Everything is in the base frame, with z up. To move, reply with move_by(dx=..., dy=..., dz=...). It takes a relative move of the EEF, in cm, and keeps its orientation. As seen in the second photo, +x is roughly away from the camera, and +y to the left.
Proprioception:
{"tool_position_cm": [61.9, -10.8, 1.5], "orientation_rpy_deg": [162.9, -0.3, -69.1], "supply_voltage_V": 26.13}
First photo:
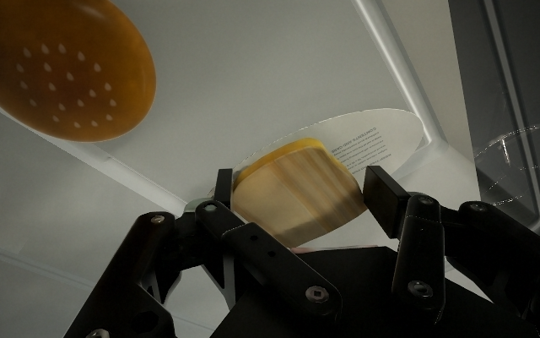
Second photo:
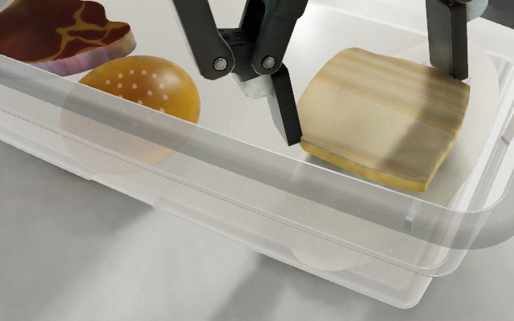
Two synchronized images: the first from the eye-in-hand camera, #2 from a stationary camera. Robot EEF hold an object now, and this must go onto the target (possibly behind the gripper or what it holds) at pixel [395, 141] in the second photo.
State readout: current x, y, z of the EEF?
[61.9, -10.8, 1.5]

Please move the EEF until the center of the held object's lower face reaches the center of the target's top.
move_by(dx=-0.2, dy=-0.8, dz=-1.5)
